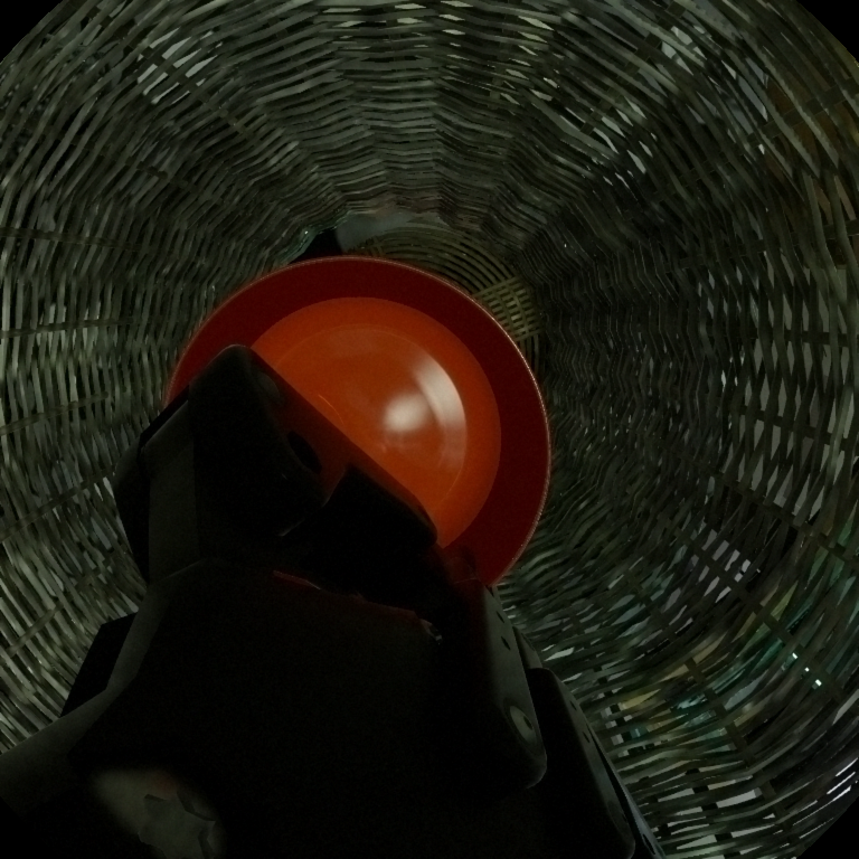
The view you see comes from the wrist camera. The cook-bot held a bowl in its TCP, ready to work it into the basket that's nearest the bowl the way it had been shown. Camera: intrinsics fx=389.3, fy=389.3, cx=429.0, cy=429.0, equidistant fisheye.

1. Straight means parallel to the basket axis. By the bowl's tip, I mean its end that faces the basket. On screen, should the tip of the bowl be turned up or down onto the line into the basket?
up
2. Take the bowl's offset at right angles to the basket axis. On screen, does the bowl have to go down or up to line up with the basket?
Up
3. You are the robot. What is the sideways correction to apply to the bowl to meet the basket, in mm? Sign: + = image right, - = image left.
+9.8 mm
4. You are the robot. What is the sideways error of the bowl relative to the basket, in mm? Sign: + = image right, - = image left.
-9.8 mm
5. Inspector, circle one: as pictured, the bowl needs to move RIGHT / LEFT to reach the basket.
Right
